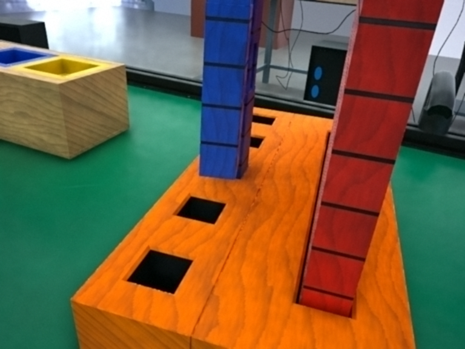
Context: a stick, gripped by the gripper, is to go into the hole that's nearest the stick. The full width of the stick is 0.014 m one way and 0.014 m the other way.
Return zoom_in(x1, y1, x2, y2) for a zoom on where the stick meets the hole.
zoom_in(80, 40, 320, 280)
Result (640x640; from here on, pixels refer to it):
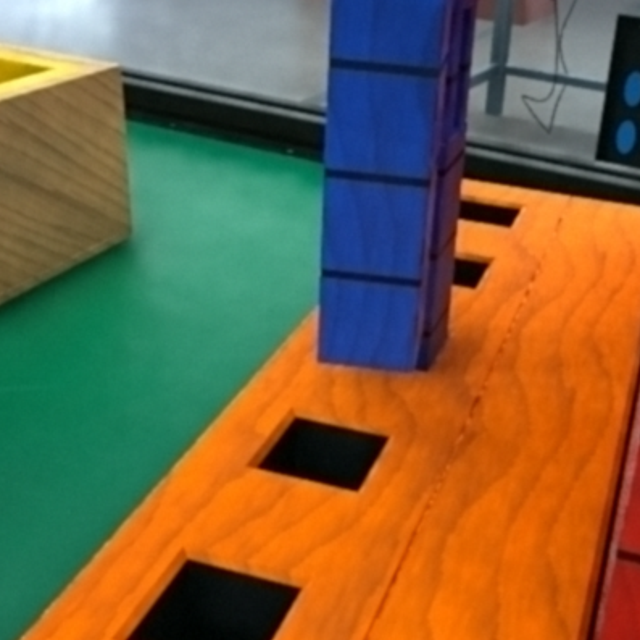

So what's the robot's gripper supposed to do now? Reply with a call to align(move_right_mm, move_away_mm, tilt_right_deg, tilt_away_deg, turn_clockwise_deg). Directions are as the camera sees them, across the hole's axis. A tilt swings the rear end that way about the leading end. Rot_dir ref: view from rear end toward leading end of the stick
align(-6.2, -8.2, -1, -2, 10)

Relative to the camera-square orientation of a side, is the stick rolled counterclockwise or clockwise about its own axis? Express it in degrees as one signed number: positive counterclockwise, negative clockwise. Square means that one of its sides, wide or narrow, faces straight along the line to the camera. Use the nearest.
-6
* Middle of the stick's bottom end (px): [371, 348]
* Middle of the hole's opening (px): [325, 447]
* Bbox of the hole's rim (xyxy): [250, 408, 394, 490]
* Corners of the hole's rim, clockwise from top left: [294, 408], [394, 430], [359, 490], [250, 465]
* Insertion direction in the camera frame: [-0.06, 0.87, 0.48]
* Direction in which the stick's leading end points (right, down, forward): [-0.08, 0.89, 0.45]
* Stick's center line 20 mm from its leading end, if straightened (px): [377, 221]
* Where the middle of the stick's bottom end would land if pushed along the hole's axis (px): [367, 419]
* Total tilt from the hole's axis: 2°
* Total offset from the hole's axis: 1.02 cm
